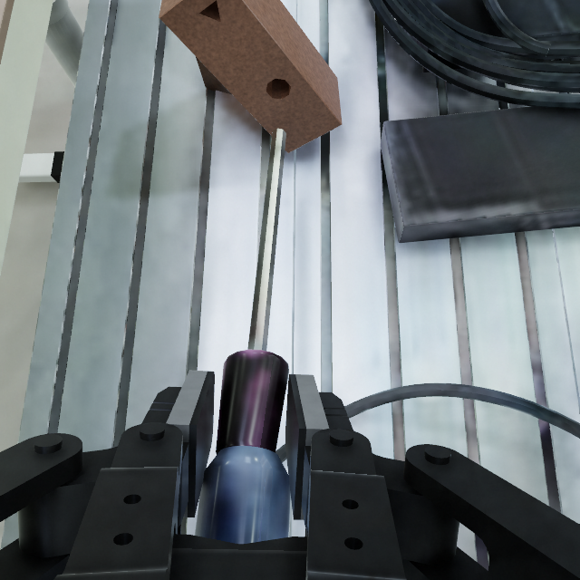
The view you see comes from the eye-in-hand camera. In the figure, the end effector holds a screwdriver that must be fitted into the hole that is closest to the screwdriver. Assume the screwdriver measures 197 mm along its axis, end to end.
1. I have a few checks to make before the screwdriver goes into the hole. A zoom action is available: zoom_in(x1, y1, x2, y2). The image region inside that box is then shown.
zoom_in(200, 50, 350, 200)
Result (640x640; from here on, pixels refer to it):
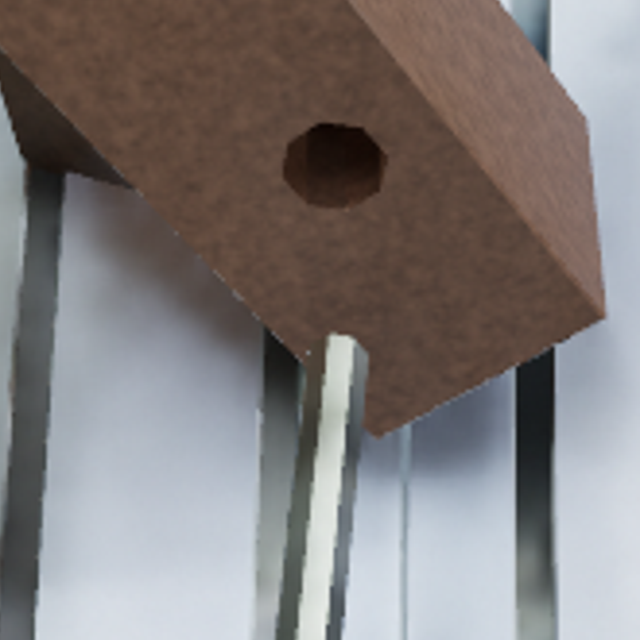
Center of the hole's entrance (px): [334, 167]
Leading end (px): [337, 359]
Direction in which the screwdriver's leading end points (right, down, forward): [0.05, -0.82, 0.57]
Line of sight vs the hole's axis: 38°
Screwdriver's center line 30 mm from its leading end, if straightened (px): [339, 600]
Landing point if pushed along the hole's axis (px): [334, 163]
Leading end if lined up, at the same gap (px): [336, 362]
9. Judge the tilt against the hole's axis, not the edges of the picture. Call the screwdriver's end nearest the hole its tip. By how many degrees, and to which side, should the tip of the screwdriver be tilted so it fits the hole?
4° to the left
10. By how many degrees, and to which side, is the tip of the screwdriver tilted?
4° to the right
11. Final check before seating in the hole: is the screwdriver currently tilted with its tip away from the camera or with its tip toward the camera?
It is tilted with its tip 2° away from the camera.
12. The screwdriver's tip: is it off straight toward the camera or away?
Away, by 2°.
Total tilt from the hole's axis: 5°
